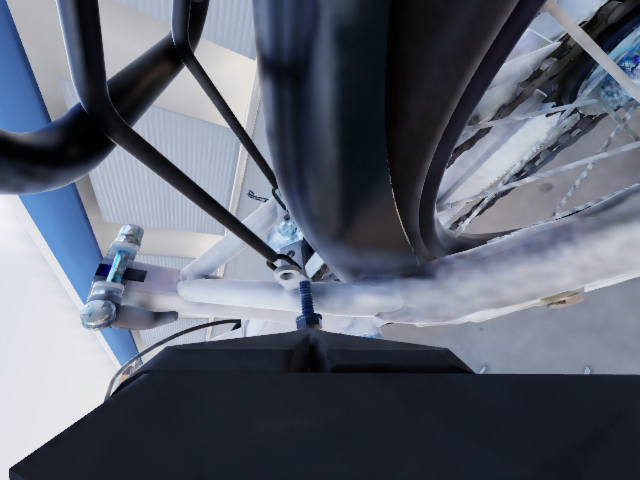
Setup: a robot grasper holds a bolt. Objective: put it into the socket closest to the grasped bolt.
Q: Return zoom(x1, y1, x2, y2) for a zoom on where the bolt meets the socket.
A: zoom(230, 250, 330, 350)
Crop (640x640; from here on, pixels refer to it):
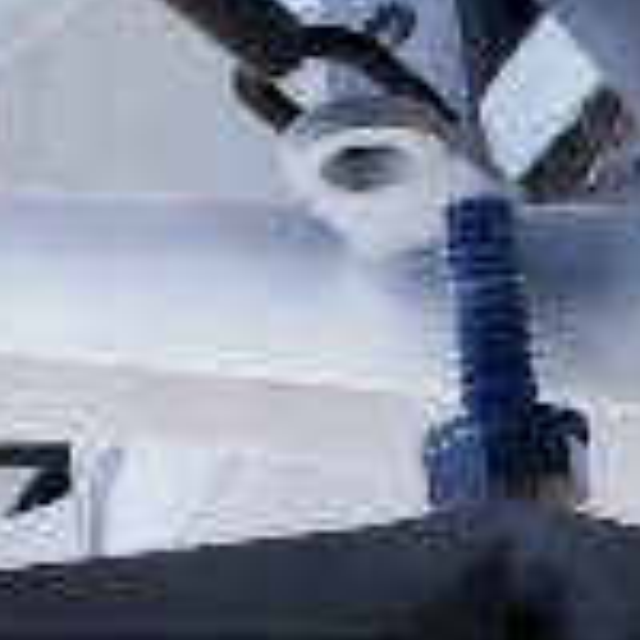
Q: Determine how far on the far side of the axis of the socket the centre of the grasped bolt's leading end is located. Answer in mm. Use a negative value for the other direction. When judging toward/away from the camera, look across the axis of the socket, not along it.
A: 5
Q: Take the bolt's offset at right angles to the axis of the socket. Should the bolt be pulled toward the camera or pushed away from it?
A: pulled
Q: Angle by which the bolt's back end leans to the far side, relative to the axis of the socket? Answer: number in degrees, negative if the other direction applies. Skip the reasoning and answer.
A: 0
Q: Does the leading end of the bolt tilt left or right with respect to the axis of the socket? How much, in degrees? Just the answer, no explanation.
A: 0°
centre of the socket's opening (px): [369, 167]
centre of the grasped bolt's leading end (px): [478, 212]
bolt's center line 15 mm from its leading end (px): [500, 405]
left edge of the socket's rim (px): [319, 173]
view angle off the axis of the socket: 61°
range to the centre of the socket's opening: 11.4 cm
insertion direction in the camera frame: [-0.14, -0.79, 0.59]
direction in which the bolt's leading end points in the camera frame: [-0.14, -0.79, 0.60]
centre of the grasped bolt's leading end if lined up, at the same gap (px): [371, 196]
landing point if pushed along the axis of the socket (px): [475, 185]
